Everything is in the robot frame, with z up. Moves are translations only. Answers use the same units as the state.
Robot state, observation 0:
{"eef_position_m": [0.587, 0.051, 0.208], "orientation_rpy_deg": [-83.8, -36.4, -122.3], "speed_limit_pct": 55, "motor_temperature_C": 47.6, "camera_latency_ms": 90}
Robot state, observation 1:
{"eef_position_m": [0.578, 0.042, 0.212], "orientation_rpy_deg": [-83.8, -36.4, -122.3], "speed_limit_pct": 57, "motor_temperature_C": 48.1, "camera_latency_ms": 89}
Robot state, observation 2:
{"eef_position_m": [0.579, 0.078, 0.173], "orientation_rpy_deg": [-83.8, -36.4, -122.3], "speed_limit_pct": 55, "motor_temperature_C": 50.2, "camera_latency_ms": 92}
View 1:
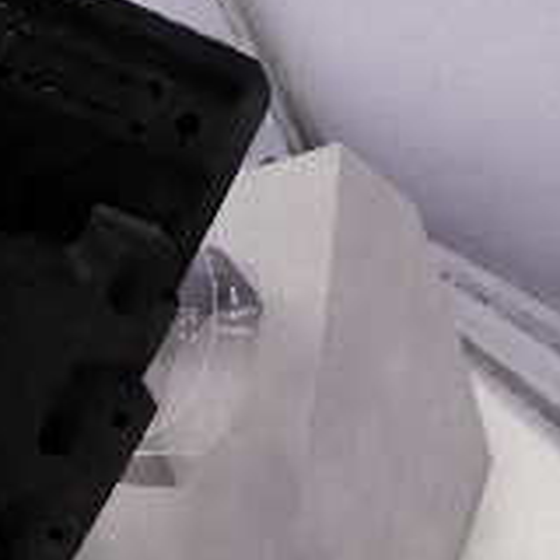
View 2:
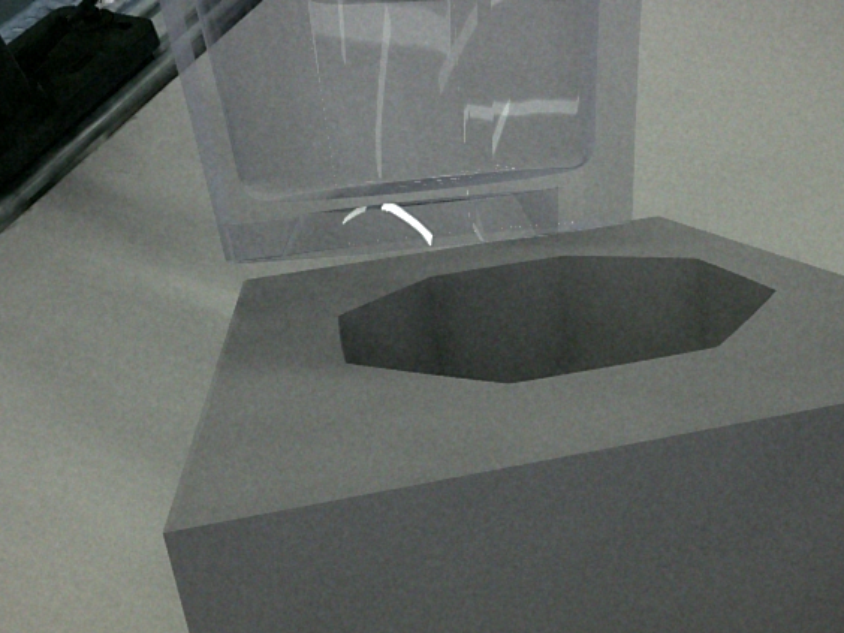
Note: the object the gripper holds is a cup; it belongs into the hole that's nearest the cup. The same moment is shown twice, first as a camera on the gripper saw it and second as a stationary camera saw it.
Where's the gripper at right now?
[0.579, 0.078, 0.173]
